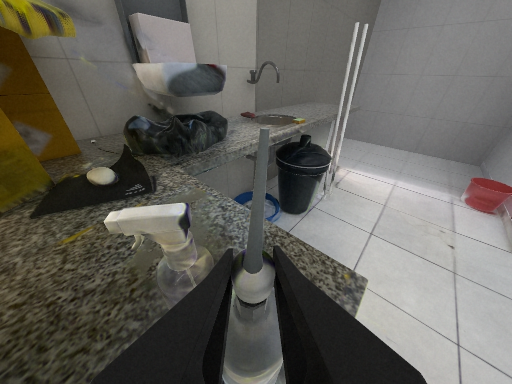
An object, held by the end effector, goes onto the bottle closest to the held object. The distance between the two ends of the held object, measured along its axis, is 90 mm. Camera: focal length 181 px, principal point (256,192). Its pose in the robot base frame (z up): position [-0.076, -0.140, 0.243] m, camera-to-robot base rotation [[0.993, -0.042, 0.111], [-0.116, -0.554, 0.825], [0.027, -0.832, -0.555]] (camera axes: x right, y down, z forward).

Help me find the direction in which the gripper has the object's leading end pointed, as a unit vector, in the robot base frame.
[0.03, 0.17, -0.98]
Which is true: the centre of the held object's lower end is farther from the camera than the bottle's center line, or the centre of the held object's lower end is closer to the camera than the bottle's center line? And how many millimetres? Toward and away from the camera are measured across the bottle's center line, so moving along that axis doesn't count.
farther, 5 mm
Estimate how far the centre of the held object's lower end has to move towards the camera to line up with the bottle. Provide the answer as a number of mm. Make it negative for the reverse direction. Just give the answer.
+5
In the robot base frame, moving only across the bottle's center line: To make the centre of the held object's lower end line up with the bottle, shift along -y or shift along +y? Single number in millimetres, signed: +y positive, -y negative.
-5
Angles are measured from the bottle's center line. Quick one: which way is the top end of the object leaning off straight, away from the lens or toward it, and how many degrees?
Toward the lens, 10.1°
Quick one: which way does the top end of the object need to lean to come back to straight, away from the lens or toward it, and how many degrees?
Away from the lens, 10.1°
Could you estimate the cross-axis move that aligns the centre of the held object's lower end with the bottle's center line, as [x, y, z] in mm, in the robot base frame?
[-0.9, -5.0, 0.0]
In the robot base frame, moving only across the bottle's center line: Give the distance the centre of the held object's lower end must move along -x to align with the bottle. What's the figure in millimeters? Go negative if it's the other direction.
+1
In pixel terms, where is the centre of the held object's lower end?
(253,280)
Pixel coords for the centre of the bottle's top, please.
(252,292)
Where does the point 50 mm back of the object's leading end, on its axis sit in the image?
(253,235)
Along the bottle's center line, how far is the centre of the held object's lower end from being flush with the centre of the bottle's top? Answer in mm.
4 mm
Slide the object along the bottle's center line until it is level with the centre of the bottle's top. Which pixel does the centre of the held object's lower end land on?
(252,284)
